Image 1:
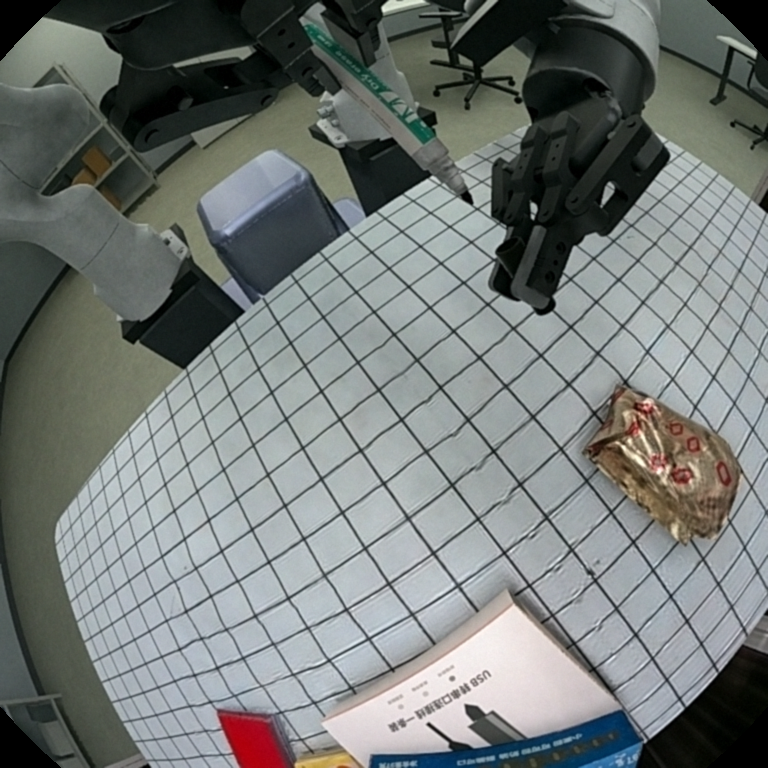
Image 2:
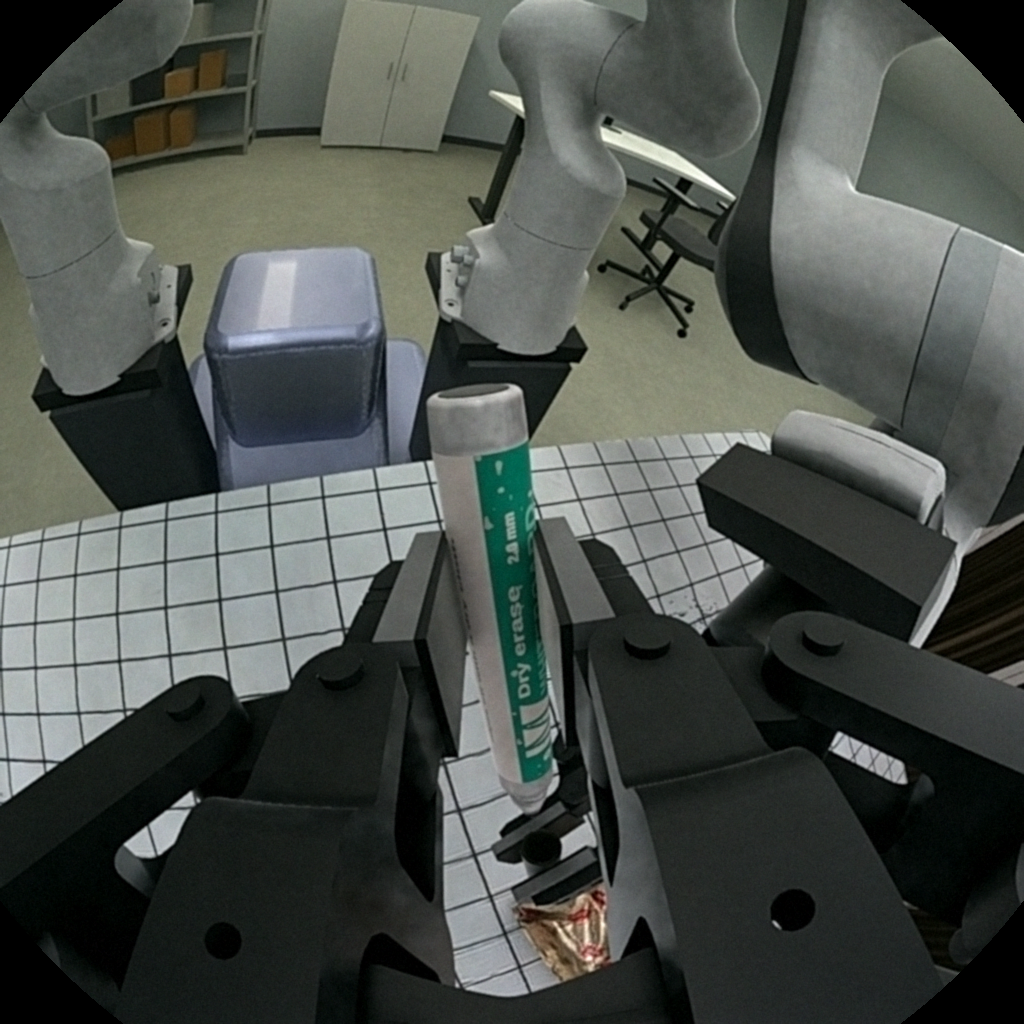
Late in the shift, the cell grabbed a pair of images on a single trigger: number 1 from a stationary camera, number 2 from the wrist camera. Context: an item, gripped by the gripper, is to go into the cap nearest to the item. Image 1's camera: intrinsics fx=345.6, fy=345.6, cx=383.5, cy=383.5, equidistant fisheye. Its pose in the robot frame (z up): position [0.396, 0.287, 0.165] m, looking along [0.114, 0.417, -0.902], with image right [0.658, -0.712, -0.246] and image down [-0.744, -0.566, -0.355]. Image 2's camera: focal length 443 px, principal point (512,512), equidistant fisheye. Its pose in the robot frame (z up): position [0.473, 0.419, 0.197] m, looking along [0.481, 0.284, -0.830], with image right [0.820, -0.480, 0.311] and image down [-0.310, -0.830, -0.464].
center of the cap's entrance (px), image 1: (507,245)
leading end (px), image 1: (472,204)
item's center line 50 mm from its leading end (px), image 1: (405,126)
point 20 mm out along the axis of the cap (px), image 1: (485,213)
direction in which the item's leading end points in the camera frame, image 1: [0.66, 0.65, 0.38]
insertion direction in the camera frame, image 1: [0.65, 0.64, 0.42]
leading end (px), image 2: (532,816)
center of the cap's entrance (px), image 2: (541,846)
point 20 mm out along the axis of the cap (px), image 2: (539,828)
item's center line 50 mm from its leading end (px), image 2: (519,732)
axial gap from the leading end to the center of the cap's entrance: 26.7 mm
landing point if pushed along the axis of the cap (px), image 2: (534,842)
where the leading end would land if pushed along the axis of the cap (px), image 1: (502,246)

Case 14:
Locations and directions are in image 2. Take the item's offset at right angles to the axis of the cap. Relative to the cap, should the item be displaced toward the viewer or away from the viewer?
Toward the viewer

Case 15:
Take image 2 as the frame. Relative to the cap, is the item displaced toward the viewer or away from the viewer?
Away from the viewer

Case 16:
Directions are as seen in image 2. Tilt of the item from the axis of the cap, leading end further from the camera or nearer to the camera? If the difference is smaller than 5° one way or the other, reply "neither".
neither

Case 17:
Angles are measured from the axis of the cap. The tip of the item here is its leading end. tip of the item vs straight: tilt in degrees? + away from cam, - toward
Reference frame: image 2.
-2°

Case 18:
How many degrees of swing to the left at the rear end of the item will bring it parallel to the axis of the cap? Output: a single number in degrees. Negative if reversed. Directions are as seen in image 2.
-1

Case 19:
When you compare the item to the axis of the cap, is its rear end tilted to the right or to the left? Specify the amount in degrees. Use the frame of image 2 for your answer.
left, 1°

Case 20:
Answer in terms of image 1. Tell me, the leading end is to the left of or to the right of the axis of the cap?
left

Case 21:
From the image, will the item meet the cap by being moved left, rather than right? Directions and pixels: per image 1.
No
